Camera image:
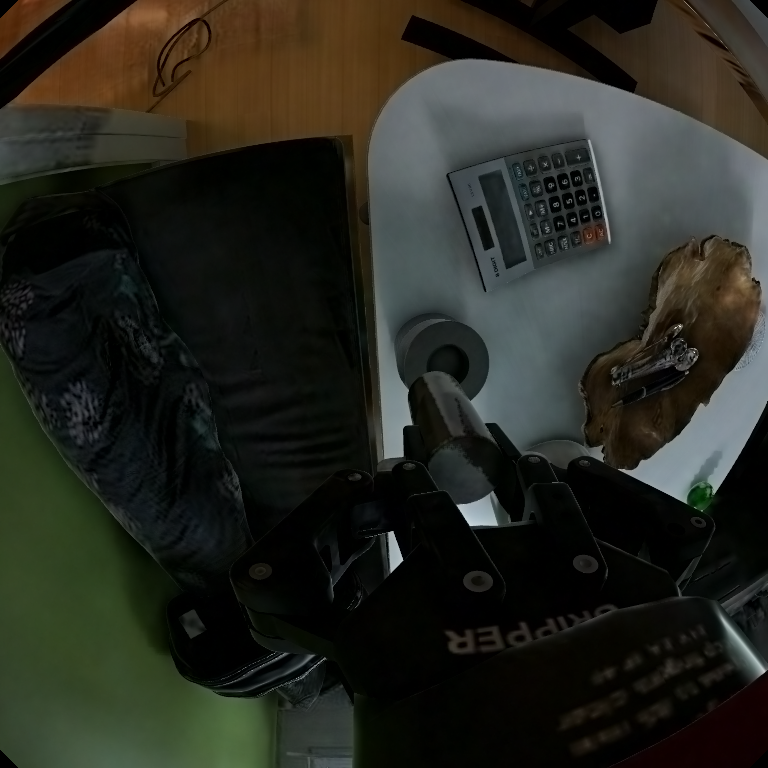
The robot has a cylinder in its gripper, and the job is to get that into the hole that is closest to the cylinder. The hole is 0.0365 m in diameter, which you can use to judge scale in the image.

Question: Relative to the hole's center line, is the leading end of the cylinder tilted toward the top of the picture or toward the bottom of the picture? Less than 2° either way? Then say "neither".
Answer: up
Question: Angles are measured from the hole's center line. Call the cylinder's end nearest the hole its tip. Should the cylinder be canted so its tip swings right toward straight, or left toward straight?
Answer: Left
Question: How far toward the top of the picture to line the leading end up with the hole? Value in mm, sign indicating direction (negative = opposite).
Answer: 3
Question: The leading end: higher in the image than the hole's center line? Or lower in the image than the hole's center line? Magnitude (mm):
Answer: lower, 3 mm
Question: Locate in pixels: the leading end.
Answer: x=435, y=397
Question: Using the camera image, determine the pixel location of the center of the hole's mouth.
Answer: x=448, y=366
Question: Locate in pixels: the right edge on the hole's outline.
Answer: x=469, y=366
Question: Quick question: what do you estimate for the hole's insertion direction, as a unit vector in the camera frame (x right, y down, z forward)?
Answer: [-0.14, -0.23, 0.96]
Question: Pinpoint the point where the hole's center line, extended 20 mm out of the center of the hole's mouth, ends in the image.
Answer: x=456, y=371
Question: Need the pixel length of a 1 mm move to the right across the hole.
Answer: 1.2
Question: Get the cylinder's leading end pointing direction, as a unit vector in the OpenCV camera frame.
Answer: [-0.01, -0.32, 0.95]
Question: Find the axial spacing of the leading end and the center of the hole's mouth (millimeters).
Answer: 80 mm
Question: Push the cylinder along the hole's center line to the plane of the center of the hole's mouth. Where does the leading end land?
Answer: x=407, y=370
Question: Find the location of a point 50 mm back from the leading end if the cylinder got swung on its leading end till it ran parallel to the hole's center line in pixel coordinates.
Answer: x=464, y=425
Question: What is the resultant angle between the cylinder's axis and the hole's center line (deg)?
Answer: 9°
